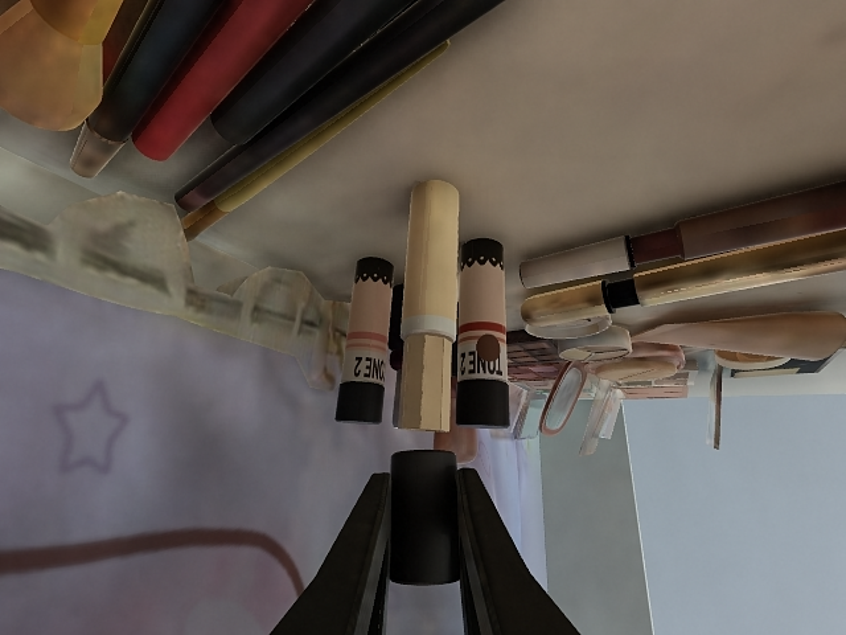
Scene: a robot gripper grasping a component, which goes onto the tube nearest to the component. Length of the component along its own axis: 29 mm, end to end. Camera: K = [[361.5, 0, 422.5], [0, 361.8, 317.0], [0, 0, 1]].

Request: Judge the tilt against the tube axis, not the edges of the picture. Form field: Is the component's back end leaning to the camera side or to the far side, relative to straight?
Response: The back end leans 7° to the camera side.

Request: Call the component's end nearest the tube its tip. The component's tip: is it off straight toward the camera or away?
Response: Away, by 7°.

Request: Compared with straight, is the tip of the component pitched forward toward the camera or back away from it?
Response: The tip is pitched back away from the camera.

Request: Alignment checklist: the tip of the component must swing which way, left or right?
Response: right

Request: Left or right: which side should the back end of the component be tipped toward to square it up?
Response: Left
